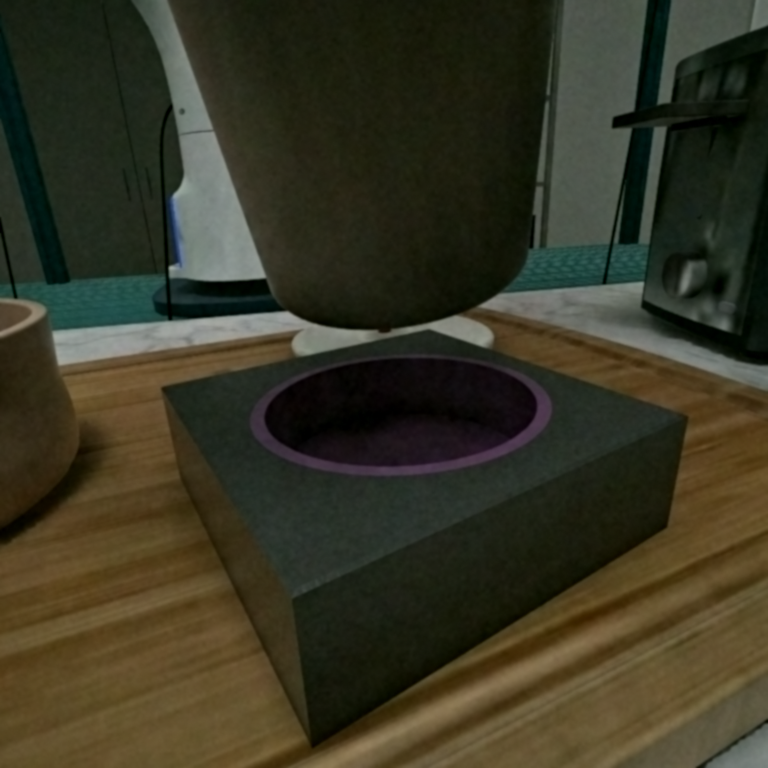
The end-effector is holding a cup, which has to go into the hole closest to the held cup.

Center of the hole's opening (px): [400, 399]
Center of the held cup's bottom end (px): [398, 264]
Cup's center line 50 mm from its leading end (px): [374, 58]
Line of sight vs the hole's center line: 66.9°
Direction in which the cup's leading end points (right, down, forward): [0.12, 0.77, 0.62]
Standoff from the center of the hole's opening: 3.51 cm

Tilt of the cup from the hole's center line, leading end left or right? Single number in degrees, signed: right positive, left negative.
4.5

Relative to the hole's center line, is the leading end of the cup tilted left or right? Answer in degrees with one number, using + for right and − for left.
4.5

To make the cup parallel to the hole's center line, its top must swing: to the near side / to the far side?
Far side

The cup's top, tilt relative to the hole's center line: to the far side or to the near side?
Near side

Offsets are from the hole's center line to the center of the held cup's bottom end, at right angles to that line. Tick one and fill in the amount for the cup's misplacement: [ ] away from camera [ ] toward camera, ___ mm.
Away from camera, 15.1 mm

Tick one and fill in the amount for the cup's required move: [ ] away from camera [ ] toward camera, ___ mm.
Toward camera, 15.1 mm
